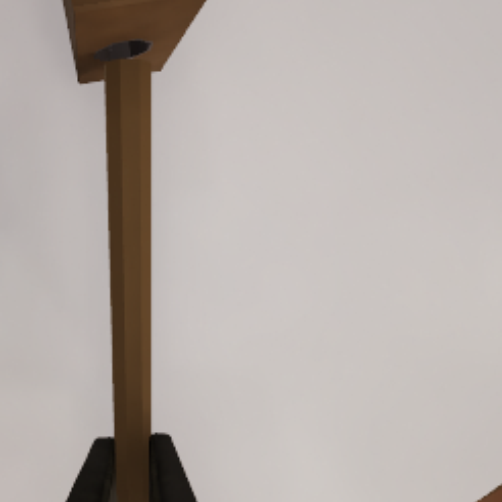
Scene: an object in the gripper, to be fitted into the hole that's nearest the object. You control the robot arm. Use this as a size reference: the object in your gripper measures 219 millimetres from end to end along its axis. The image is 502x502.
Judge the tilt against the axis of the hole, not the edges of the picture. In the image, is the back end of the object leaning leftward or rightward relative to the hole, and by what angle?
Leftward, 9°
